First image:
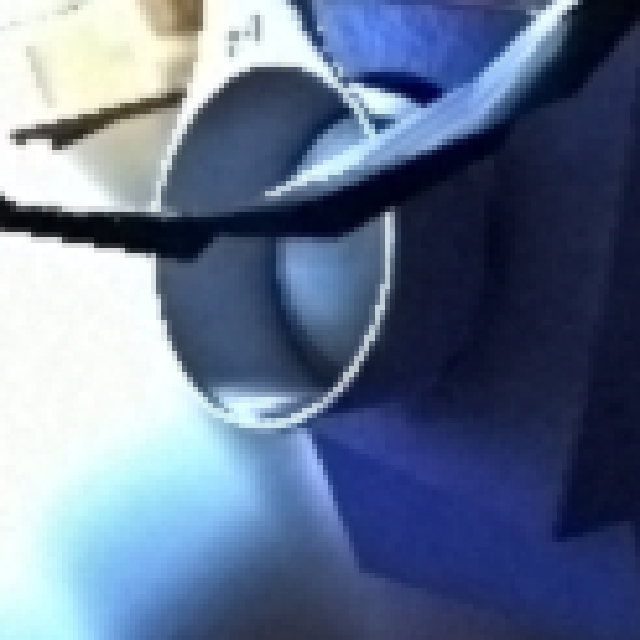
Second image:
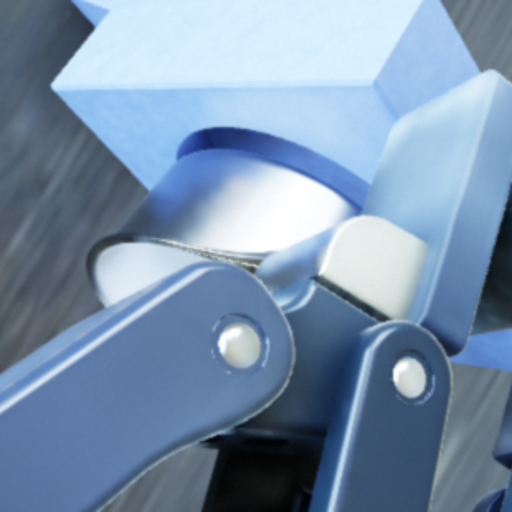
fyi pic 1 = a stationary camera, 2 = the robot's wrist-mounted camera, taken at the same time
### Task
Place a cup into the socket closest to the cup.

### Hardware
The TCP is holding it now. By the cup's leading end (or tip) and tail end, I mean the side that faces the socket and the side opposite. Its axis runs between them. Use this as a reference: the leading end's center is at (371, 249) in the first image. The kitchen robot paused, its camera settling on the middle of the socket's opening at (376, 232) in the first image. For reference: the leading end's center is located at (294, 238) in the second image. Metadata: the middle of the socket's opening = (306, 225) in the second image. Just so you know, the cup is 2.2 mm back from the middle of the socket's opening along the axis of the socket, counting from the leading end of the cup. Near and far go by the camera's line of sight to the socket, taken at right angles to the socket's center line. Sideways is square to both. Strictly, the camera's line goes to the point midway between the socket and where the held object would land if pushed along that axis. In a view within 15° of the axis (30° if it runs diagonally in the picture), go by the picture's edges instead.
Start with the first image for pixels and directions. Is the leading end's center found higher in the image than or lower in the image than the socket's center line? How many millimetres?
Lower, 2.9 mm
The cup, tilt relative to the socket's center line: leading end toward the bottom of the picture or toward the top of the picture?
Down
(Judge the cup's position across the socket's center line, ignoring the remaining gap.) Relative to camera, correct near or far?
Far
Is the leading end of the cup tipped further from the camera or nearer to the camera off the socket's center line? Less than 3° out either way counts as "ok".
ok
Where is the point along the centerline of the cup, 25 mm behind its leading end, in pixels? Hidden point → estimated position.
(256, 243)
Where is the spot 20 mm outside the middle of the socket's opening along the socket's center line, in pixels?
(288, 231)
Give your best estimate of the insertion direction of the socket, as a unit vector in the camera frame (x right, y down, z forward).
[0.74, 0.02, 0.67]
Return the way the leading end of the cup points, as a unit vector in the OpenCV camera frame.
[0.75, 0.06, 0.66]
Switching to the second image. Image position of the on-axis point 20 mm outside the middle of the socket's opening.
(256, 310)
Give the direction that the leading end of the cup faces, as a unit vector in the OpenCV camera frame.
[0.36, -0.77, 0.52]
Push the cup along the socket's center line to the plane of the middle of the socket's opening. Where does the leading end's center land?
(299, 229)
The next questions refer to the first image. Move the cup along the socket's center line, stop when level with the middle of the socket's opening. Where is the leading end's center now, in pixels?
(379, 249)
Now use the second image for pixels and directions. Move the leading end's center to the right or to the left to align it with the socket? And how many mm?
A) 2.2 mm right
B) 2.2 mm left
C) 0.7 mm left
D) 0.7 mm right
D
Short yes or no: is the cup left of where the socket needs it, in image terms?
Yes
